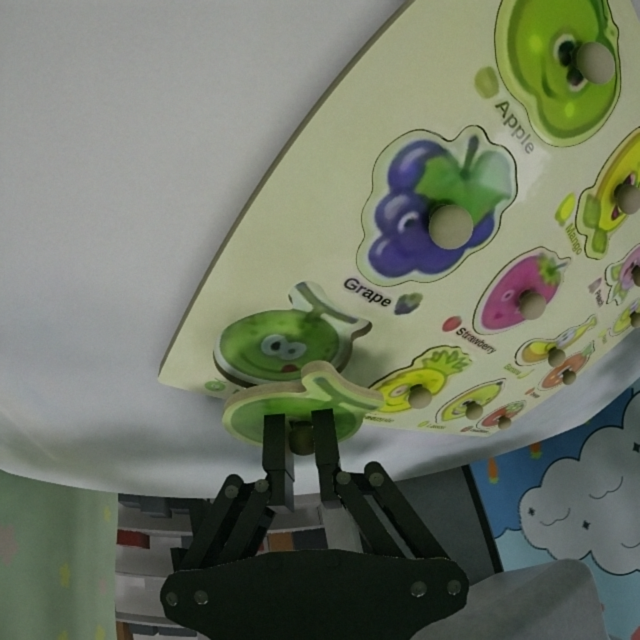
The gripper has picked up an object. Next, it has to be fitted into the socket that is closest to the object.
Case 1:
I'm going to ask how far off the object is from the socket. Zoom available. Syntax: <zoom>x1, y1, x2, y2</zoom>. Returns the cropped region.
<zoom>140, 160, 430, 450</zoom>
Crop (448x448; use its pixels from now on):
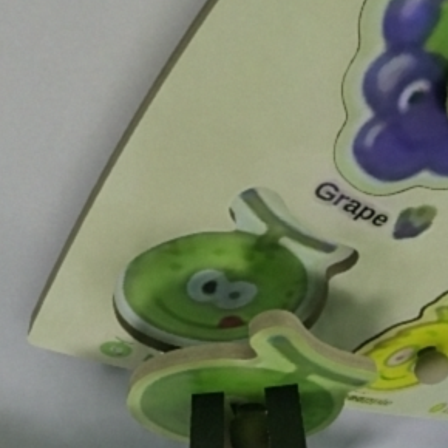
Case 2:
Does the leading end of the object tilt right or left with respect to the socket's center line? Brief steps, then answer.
Leading end at (249, 387)
10 mm back along its center line: (251, 426)
If it were straight, that would be at (255, 425)
The difference has a component of 3.8 px left
At about 4.39 px/mm, that's 3.8 / 4.39 = 0.9 mm
Its rear end leans asin(0.9 / 10) = 5° that way, so its leading end points right
So: right
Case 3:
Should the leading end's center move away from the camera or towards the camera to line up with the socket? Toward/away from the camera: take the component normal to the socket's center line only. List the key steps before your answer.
Leading end at (249, 387), socket at (235, 292)
Gap along the axis ≈ 19.9 mm
Pushed straight in, it lands at (239, 320)
Its miss has a component of 27.8 px away from the camera
Scale that way ≈ 2.34 px/mm
Offset = 27.8 / 2.34 = 11.9 mm
So: towards
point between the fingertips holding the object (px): (250, 401)
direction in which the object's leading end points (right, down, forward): [-0.08, -0.73, 0.68]
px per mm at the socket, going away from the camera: 2.5
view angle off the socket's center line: 52 degrees
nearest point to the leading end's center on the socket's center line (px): (245, 363)
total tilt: 5 degrees
